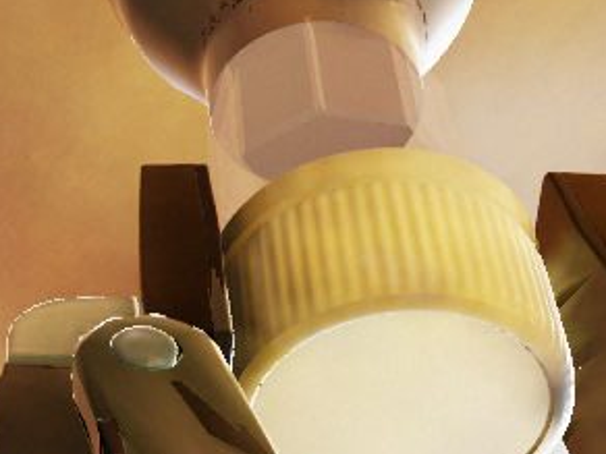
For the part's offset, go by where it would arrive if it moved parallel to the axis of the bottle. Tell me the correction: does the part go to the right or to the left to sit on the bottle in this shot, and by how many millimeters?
To the left, 2.4 millimeters

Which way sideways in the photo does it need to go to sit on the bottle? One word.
left

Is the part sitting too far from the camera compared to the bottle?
No
